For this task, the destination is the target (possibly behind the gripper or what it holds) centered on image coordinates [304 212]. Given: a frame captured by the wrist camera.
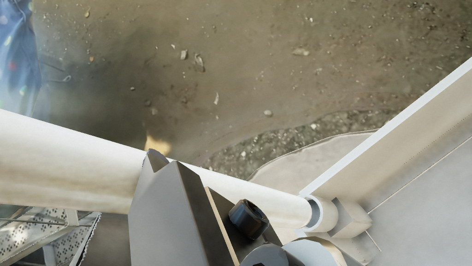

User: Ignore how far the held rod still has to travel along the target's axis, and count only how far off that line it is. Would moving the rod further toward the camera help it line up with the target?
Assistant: No
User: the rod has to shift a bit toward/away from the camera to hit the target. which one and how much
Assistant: away, 2.1 mm
